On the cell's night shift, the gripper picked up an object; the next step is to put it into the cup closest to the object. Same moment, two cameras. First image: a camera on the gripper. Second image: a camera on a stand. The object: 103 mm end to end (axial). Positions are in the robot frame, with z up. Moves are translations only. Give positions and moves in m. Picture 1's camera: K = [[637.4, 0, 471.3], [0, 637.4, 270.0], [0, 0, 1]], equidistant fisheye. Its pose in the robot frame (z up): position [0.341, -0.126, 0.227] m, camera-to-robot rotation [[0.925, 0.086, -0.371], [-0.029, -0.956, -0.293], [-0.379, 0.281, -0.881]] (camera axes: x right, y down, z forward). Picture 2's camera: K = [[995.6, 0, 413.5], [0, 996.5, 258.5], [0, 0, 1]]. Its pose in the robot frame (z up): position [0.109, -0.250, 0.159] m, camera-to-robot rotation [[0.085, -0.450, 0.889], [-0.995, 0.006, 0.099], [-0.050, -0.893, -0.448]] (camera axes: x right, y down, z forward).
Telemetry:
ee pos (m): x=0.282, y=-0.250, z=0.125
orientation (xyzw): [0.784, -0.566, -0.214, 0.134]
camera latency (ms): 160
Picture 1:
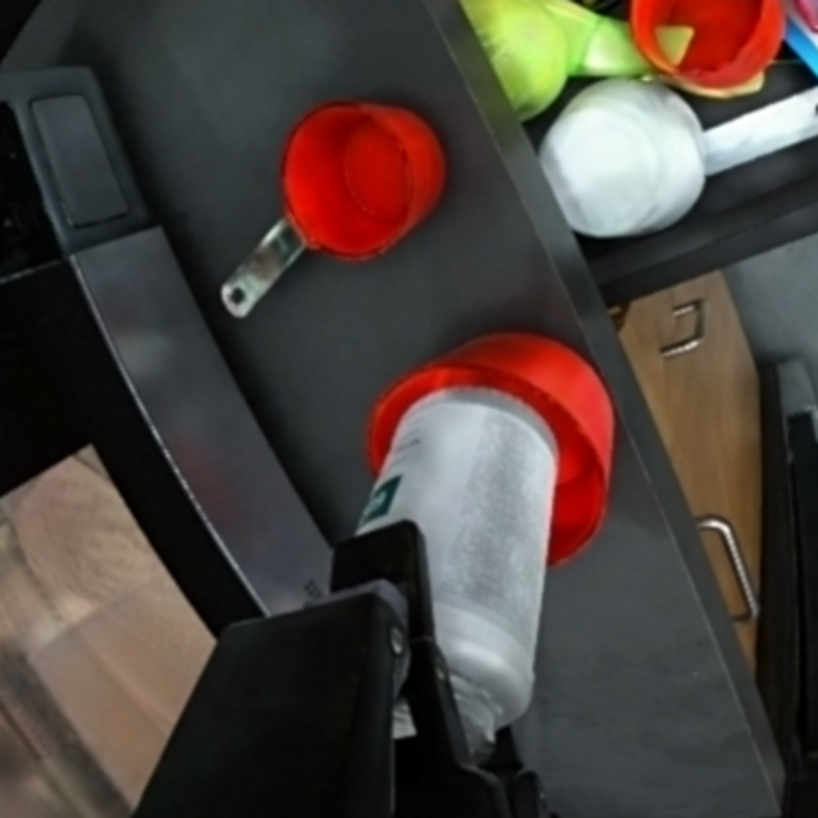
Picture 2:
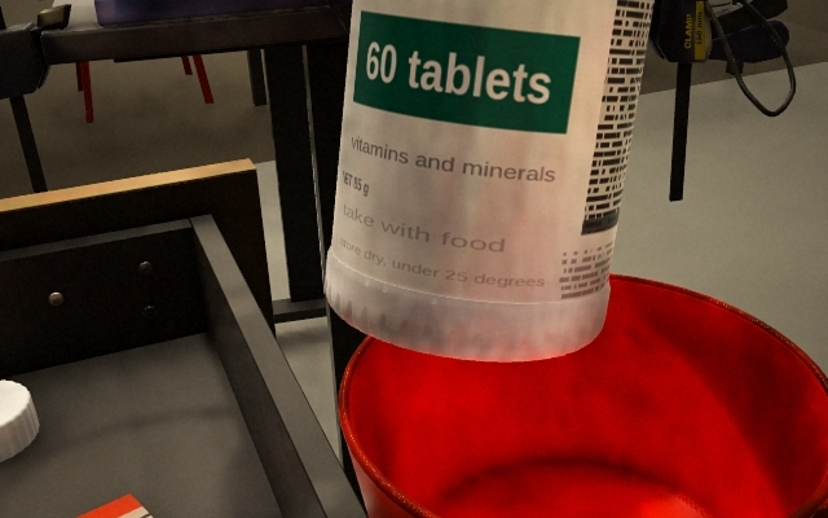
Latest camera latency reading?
160 ms
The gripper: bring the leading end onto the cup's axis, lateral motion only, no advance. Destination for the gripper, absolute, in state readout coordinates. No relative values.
x=0.277, y=-0.273, z=0.125
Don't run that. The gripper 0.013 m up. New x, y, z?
x=0.282, y=-0.250, z=0.138
